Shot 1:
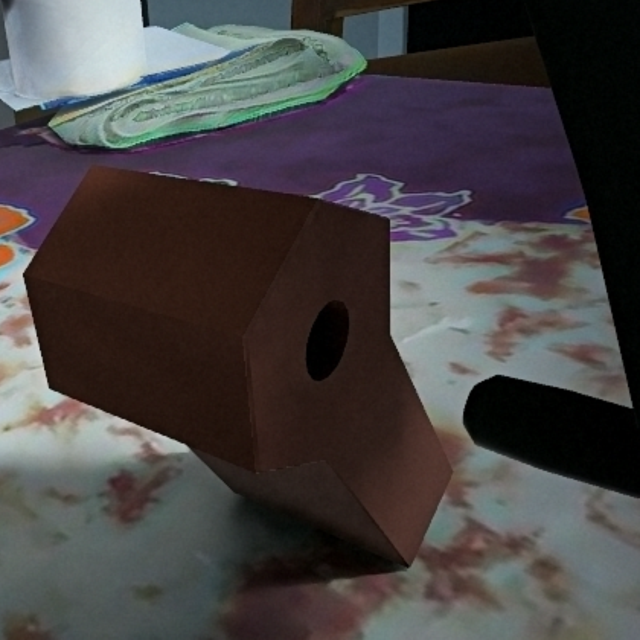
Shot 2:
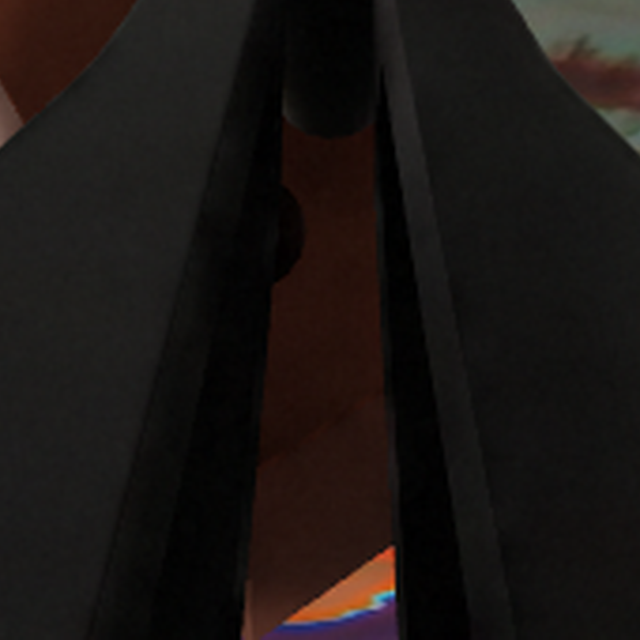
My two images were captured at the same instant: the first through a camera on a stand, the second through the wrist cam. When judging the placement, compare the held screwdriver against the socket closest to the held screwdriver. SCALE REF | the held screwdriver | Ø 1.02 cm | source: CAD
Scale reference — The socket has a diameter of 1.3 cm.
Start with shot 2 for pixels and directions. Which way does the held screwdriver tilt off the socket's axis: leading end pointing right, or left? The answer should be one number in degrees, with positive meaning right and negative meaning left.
1
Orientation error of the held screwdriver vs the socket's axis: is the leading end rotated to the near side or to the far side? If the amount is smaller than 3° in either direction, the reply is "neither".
neither
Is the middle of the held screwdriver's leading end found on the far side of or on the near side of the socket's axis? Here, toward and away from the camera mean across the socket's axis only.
near side
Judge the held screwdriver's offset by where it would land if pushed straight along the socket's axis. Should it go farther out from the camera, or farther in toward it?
Farther out from the camera, 1.8 mm.
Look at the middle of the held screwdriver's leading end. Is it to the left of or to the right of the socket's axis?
right
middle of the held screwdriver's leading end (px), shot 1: (472, 405)
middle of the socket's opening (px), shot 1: (328, 340)
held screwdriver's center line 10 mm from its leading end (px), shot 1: (556, 430)
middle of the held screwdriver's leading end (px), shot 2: (330, 104)
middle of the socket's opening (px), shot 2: (240, 230)
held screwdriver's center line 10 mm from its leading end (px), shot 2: (331, 34)
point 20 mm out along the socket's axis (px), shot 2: (235, 119)
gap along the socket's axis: 25.2 mm
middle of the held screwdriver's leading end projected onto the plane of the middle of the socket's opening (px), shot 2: (326, 247)
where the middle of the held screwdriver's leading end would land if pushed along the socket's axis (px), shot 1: (298, 355)
